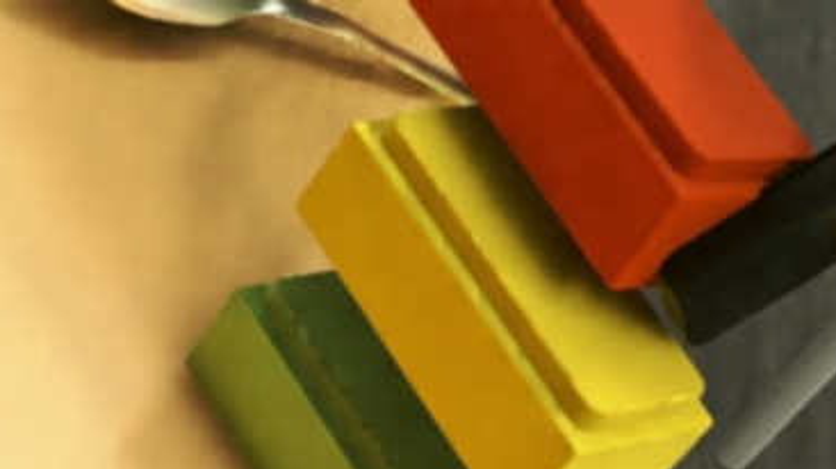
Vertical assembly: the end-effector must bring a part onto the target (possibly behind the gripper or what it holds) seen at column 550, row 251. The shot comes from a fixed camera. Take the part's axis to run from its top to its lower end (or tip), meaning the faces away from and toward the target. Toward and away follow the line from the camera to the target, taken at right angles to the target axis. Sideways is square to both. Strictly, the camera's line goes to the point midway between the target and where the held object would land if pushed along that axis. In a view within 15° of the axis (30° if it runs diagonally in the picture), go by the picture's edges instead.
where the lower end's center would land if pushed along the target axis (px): (553, 161)
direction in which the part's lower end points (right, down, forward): [-0.45, 0.61, 0.66]
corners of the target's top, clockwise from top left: (386, 110), (507, 98), (715, 392), (597, 417)

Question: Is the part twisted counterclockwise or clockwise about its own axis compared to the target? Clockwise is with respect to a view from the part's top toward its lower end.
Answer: clockwise

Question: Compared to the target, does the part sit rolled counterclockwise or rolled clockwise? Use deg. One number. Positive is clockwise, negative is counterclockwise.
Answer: 5

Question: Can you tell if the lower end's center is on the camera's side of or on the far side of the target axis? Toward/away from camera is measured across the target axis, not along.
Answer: far side

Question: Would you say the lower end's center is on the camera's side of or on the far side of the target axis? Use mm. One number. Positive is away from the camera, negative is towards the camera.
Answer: 19.8

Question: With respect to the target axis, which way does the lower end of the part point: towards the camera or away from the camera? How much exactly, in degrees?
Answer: towards, 2 degrees

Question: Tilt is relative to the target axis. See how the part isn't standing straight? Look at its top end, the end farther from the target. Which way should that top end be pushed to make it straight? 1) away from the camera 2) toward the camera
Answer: 2

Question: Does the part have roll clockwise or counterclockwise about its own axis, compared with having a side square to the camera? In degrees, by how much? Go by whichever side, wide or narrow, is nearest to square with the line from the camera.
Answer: clockwise, 35 degrees
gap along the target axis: 5.9 mm
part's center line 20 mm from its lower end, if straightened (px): (646, 42)

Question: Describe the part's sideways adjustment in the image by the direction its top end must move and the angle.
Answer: Right, 3°

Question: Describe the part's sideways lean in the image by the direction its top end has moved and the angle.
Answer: Left, 3°
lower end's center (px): (573, 135)
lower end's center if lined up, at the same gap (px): (571, 225)
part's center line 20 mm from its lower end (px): (643, 36)
